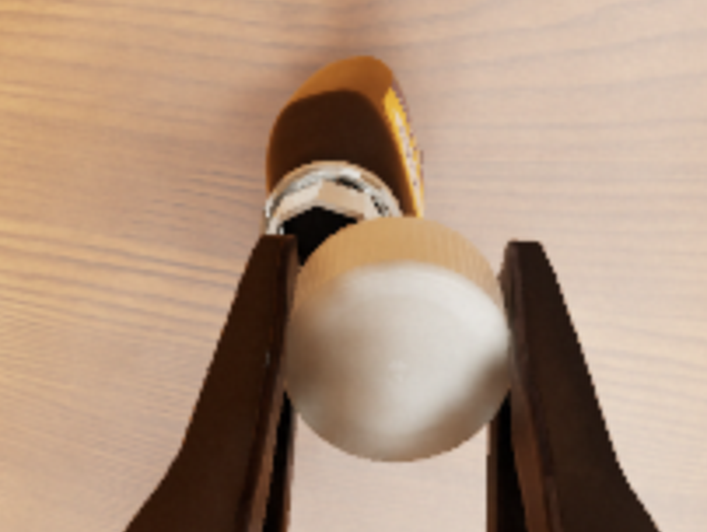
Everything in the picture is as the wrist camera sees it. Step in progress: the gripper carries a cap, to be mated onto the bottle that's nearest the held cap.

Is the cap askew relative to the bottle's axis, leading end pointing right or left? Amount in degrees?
left, 3°
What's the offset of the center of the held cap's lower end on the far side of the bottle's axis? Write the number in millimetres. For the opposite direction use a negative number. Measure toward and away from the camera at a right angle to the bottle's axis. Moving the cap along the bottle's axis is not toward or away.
-11.4
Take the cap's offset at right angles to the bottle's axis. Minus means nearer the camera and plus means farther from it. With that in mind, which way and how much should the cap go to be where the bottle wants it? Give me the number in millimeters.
+11.4 mm
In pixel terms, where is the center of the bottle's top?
(321, 259)
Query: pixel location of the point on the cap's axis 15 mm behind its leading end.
(397, 368)
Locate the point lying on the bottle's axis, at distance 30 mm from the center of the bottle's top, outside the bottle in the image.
(296, 328)
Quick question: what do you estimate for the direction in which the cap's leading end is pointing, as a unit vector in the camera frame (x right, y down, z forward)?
[0.10, -0.32, 0.94]
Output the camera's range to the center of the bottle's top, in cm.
15.7 cm
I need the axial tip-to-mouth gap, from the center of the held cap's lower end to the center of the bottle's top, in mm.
40.6 mm
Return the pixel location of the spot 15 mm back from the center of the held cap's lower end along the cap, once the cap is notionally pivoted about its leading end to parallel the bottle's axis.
(390, 368)
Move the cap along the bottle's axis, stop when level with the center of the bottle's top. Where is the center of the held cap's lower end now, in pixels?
(407, 222)
